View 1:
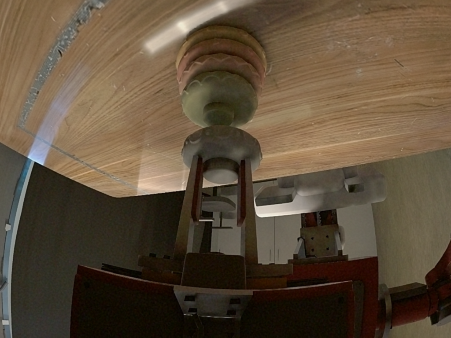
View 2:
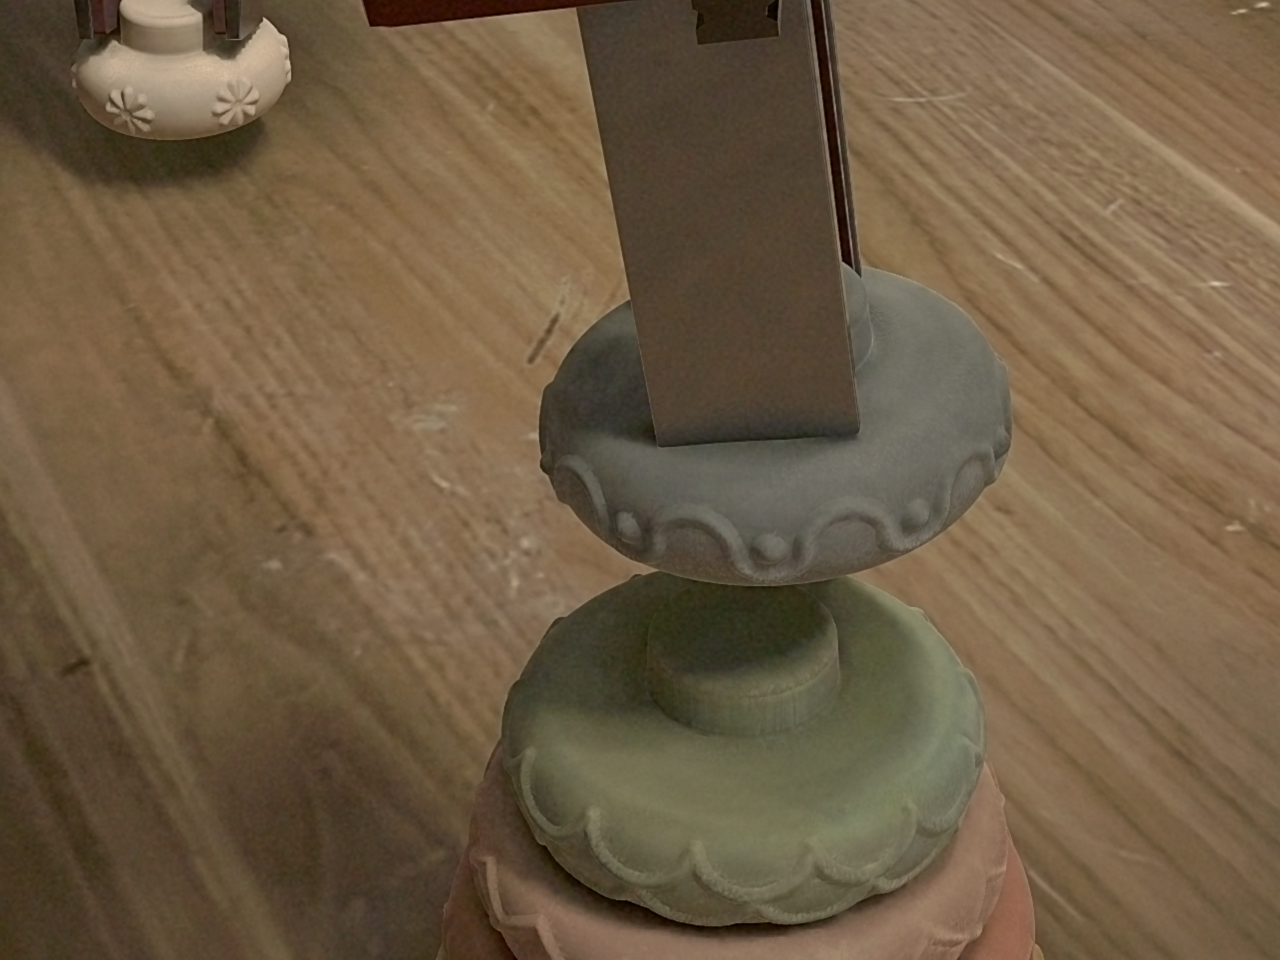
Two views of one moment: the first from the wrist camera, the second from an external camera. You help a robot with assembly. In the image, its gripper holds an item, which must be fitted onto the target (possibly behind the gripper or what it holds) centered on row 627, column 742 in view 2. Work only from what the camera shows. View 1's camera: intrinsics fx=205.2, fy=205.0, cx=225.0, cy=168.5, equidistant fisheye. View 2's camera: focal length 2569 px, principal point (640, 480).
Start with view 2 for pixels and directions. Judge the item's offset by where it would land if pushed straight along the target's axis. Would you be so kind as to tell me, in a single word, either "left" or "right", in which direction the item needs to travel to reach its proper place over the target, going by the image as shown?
left
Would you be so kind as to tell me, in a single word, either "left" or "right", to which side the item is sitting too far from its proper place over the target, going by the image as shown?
right
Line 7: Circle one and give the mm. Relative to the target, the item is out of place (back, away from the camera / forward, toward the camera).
Back, away from the camera, 5.0 mm
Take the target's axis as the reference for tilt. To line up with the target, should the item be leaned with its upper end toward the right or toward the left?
Its upper end should be leaned toward the right.
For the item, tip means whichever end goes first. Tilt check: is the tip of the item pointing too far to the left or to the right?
right
